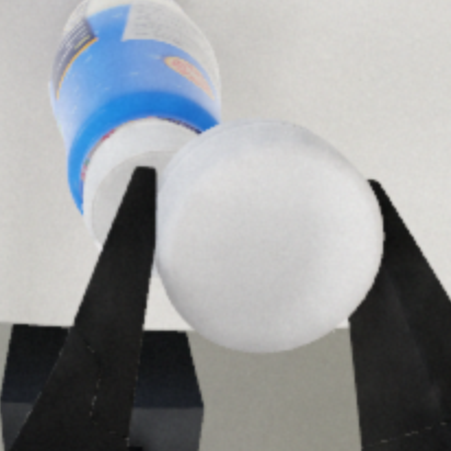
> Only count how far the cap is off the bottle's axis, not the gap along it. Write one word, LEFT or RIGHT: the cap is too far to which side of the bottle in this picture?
RIGHT

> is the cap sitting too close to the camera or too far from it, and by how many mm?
too close to the camera, 2.5 mm

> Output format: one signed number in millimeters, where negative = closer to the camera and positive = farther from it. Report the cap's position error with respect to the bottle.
-2.5

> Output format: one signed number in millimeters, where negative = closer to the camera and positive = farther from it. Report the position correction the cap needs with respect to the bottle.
2.5

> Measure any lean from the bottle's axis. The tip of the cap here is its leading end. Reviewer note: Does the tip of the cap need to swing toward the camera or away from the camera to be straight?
The tip needs to swing 6° toward the camera.

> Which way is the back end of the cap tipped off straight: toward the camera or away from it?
The back end is tipped toward the camera.
